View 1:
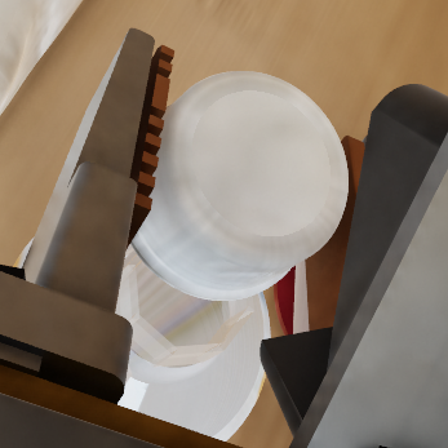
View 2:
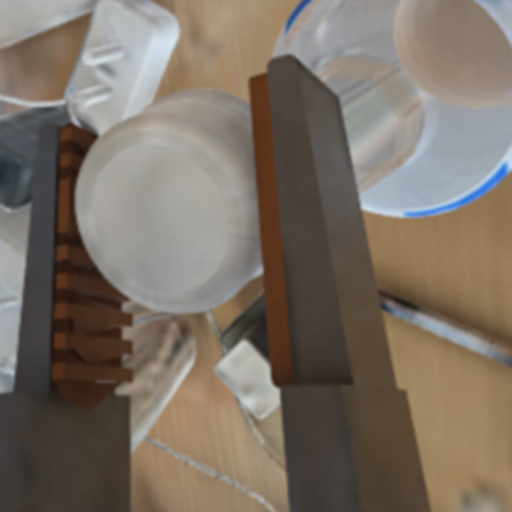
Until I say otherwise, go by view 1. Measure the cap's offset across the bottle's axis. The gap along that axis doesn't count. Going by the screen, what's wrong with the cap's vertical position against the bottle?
It's high

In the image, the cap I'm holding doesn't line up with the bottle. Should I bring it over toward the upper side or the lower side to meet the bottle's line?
lower

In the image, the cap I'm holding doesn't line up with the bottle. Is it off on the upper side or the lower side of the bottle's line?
upper

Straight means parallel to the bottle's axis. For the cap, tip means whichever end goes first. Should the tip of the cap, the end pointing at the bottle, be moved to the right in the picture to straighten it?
Yes

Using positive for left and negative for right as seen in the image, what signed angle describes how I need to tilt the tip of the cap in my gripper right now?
-5°

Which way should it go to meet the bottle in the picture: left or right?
Right

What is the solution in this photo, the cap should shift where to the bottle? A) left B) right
B

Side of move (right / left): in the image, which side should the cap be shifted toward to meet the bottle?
Right
